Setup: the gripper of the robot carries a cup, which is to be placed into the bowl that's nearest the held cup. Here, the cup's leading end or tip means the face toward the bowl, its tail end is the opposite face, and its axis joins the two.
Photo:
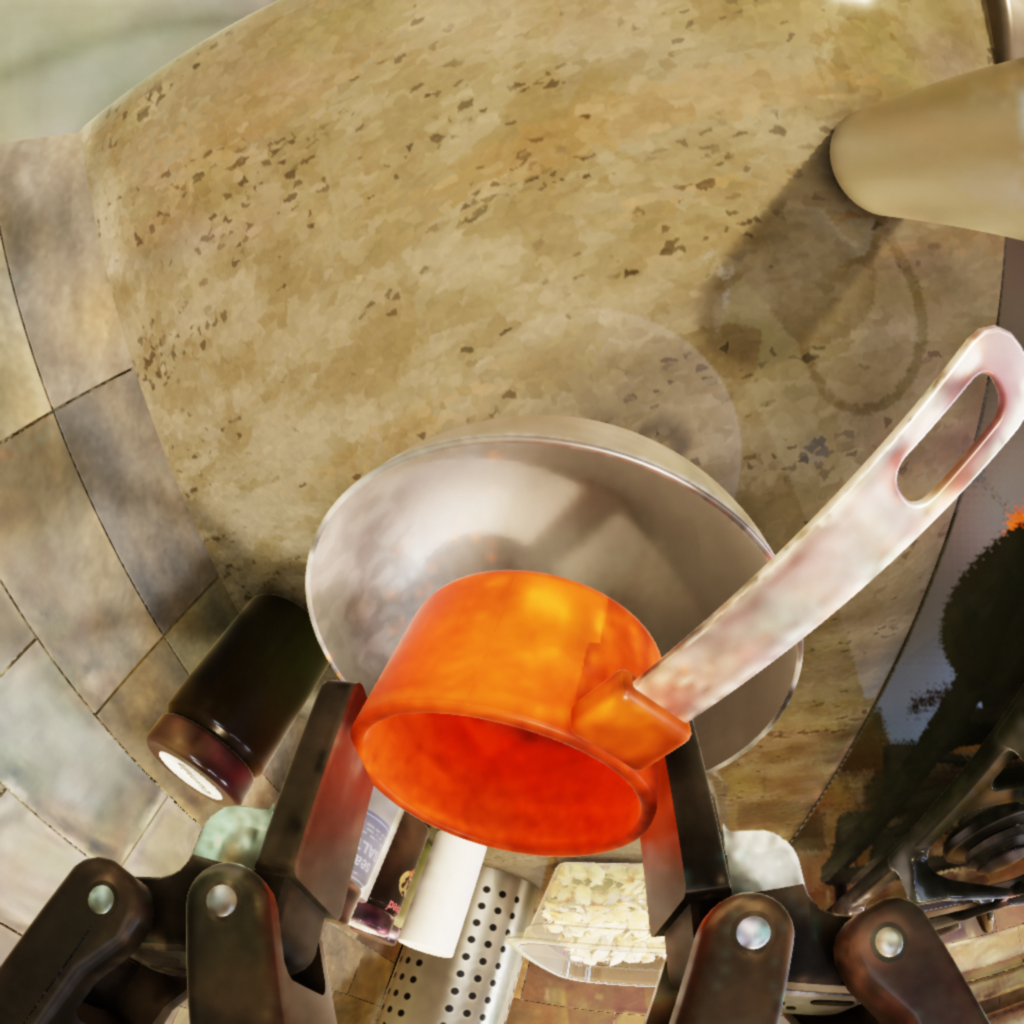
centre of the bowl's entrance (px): (537, 677)
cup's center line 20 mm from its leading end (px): (512, 741)
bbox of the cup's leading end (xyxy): [421, 564, 660, 730]
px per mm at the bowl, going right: 4.2
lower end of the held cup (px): (536, 660)
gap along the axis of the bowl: 9 mm
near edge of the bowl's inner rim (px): (595, 453)
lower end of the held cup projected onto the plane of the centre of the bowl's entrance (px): (544, 631)
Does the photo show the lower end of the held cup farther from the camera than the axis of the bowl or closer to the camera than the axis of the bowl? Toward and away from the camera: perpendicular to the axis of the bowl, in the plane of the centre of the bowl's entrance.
closer
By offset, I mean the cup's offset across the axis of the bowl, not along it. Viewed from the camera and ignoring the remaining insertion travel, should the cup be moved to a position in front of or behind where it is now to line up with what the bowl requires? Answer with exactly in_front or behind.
behind
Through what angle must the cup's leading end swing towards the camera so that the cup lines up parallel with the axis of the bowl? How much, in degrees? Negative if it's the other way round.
-1
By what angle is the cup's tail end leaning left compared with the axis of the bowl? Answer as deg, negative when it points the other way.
0
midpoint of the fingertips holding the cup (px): (505, 711)
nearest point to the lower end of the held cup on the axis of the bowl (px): (529, 705)
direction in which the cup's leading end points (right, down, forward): [0.24, -0.54, 0.80]
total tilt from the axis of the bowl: 1 deg
